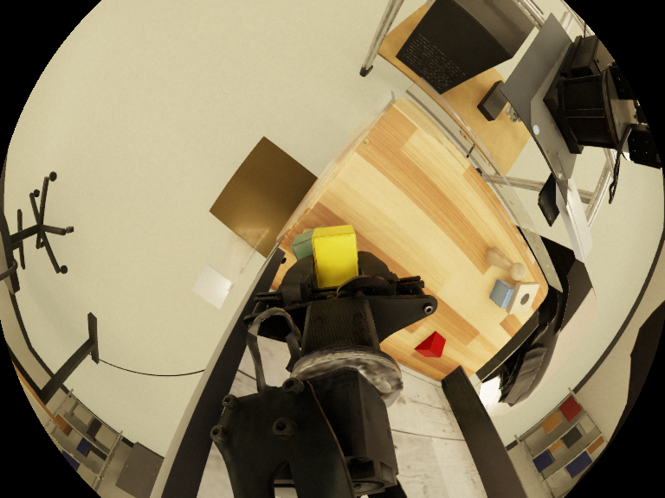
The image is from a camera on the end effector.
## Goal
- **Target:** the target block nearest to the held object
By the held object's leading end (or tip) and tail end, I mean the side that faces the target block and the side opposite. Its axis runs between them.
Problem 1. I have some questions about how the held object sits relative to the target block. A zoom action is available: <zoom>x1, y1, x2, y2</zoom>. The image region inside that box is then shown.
<zoom>230, 170, 400, 340</zoom>
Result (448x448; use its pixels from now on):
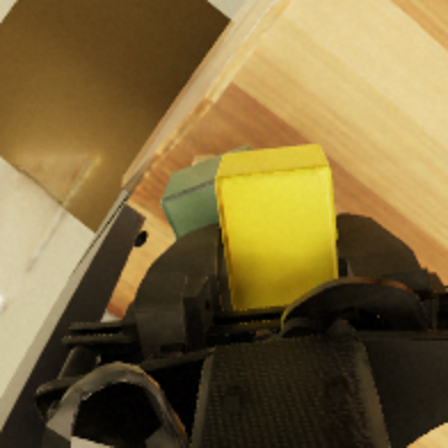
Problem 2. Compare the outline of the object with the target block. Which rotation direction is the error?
Clockwise
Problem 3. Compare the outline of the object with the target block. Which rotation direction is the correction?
Counterclockwise
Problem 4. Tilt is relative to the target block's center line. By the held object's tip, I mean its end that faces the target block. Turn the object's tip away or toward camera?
toward
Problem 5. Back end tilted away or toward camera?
toward
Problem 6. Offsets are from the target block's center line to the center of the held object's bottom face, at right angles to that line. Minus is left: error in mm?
17.8 mm
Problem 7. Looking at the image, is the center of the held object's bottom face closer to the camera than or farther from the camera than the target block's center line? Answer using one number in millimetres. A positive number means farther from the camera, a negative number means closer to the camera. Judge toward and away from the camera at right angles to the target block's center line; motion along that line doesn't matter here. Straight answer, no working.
5.5
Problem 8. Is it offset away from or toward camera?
Away
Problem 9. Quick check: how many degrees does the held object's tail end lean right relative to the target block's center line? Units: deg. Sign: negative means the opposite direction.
-2
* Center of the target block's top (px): [222, 228]
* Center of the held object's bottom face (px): [283, 249]
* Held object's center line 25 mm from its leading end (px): [285, 282]
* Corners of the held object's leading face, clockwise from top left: [221, 153], [321, 142], [338, 334], [248, 344]
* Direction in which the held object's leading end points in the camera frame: [0.00, -0.28, 0.96]
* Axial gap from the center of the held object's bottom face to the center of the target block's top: 3.0 mm
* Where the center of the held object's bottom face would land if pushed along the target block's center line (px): [282, 245]
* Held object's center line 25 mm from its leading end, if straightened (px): [288, 287]
